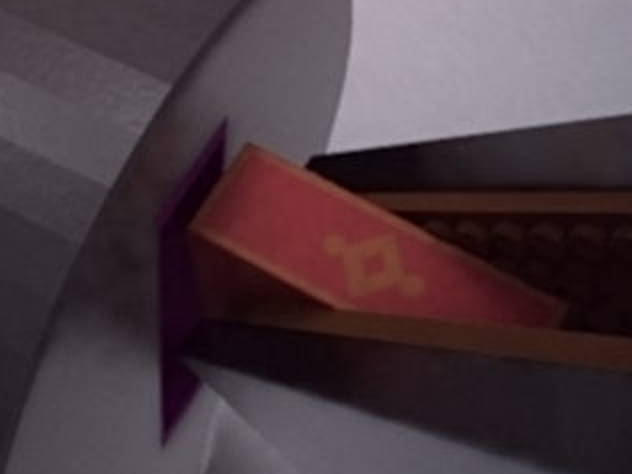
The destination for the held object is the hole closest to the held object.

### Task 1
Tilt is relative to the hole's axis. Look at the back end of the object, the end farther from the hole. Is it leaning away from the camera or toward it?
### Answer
Toward it
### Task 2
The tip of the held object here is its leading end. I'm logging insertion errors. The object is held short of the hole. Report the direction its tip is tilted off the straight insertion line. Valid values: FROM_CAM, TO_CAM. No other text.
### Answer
FROM_CAM
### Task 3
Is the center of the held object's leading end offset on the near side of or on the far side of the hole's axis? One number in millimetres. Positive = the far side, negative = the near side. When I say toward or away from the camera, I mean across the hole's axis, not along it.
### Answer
-2.3
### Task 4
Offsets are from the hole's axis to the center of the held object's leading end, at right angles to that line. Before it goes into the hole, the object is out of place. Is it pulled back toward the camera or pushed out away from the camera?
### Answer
Pulled back
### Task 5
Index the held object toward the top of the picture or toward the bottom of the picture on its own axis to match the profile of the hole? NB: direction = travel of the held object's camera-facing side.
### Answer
Up
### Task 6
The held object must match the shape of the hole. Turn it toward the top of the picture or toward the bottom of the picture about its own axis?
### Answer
Up
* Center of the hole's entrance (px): (189, 305)
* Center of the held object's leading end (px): (229, 284)
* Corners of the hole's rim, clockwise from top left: (223, 137), (212, 361), (163, 438), (159, 230)
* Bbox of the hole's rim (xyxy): [159, 137, 223, 438]
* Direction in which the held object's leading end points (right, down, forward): [-0.82, -0.48, 0.31]
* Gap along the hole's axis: 3.3 mm
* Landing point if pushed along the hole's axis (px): (200, 271)
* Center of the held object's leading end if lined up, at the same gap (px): (217, 319)
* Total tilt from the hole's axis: 4°
